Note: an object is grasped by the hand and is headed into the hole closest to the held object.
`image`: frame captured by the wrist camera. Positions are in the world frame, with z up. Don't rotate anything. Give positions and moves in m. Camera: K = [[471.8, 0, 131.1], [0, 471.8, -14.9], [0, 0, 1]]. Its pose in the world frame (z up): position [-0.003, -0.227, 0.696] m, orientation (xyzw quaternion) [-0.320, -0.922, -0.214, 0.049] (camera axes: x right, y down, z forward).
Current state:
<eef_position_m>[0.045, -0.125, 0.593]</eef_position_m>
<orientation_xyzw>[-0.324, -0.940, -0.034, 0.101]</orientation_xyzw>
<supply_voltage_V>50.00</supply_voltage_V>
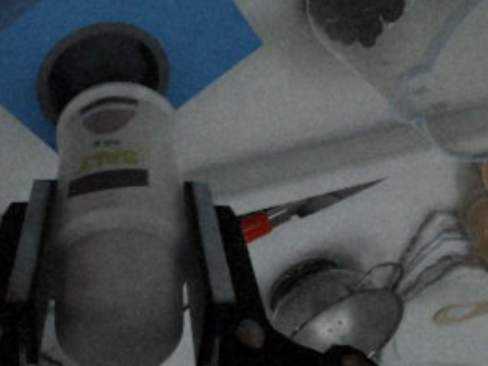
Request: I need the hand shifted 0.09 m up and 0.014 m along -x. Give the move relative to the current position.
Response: [-0.014, 0.000, 0.090]

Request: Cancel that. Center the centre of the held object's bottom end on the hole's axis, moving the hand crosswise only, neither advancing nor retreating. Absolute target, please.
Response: [0.043, -0.129, 0.593]
